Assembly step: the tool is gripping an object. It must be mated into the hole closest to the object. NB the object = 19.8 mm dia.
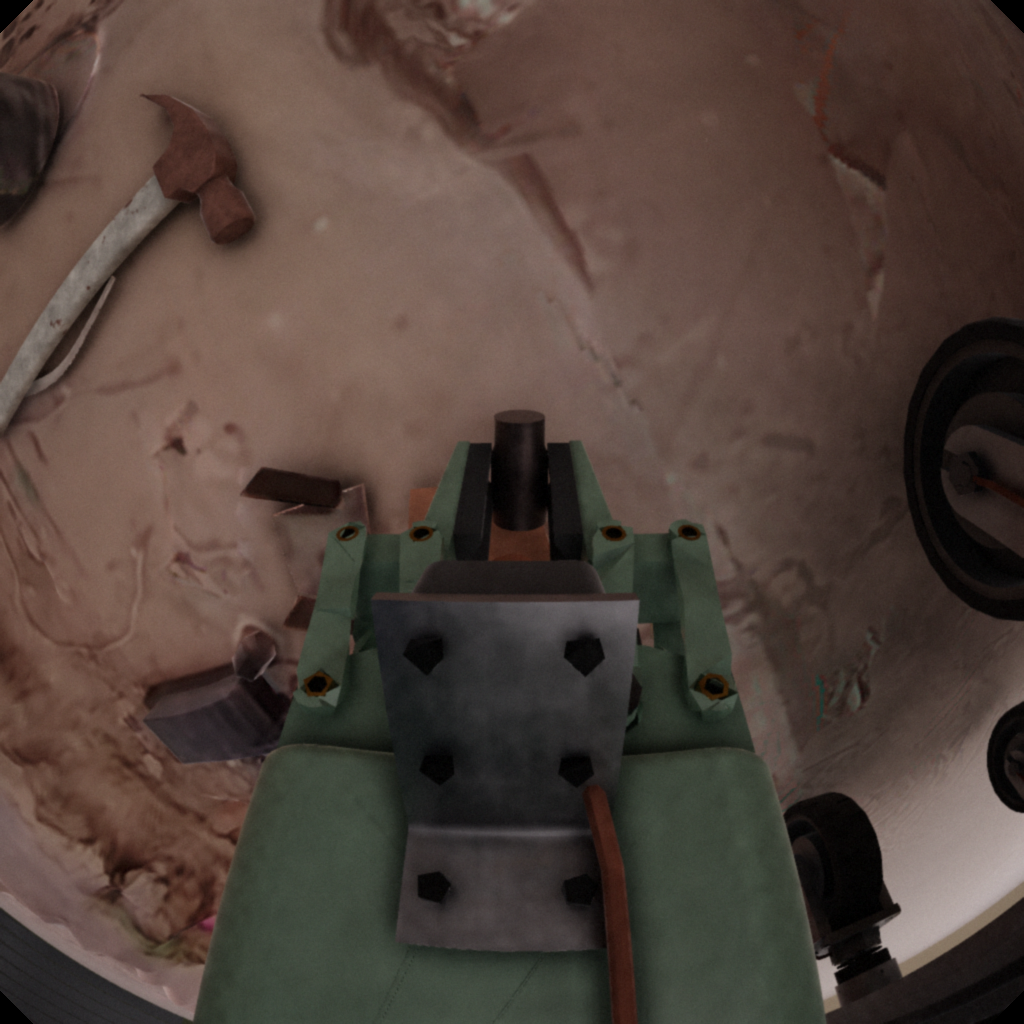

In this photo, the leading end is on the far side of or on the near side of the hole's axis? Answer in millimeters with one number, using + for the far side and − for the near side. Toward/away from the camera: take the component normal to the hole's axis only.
2
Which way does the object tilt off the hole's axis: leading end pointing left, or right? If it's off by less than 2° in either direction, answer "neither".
neither
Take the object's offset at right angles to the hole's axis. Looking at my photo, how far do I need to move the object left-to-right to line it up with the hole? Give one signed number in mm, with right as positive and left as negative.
-2 mm
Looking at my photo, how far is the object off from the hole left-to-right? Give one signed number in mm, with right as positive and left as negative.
+2 mm
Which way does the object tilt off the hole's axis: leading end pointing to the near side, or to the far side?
Near side
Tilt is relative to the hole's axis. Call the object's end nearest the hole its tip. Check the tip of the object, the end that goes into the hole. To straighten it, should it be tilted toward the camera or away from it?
Away from it
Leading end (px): (519, 517)
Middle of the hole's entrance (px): (513, 572)
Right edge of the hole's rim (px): (540, 572)
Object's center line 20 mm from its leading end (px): (519, 466)
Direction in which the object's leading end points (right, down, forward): [0.01, 0.89, 0.45]
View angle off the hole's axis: 45°
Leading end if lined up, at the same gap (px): (513, 521)
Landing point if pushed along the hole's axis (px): (518, 569)
